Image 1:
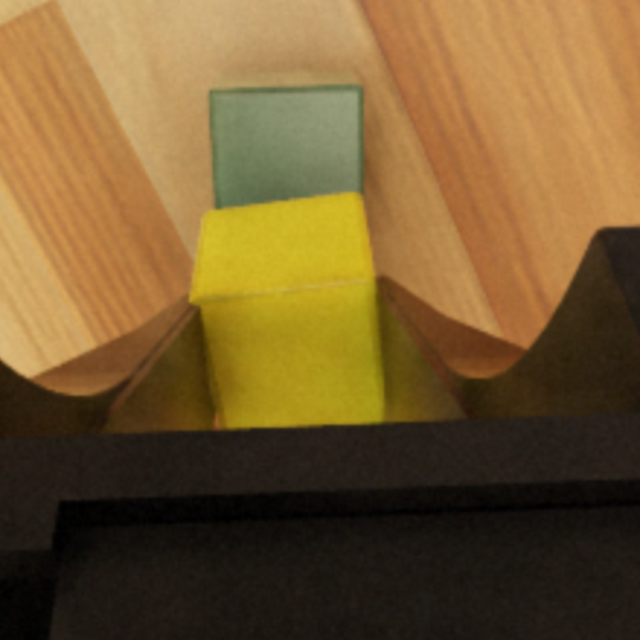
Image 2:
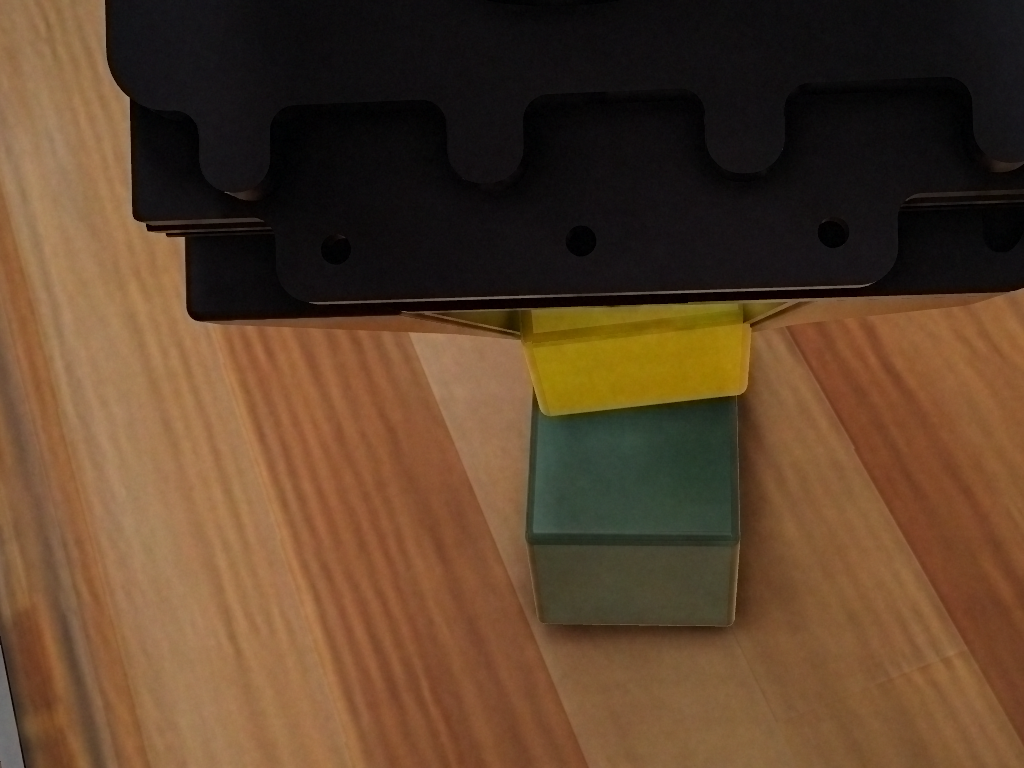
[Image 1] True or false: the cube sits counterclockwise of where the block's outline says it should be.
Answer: True.
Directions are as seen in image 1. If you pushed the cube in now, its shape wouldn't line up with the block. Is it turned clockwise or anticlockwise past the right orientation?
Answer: It's turned anticlockwise past it.
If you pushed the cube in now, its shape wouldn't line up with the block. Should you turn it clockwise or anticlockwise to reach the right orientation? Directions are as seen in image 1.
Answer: Turn it clockwise.
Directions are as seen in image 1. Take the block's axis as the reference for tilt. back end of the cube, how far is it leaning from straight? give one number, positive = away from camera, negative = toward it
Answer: +13.5°
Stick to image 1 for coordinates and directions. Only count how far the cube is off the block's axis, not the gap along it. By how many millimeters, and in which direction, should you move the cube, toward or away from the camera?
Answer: 1.6 mm toward the camera
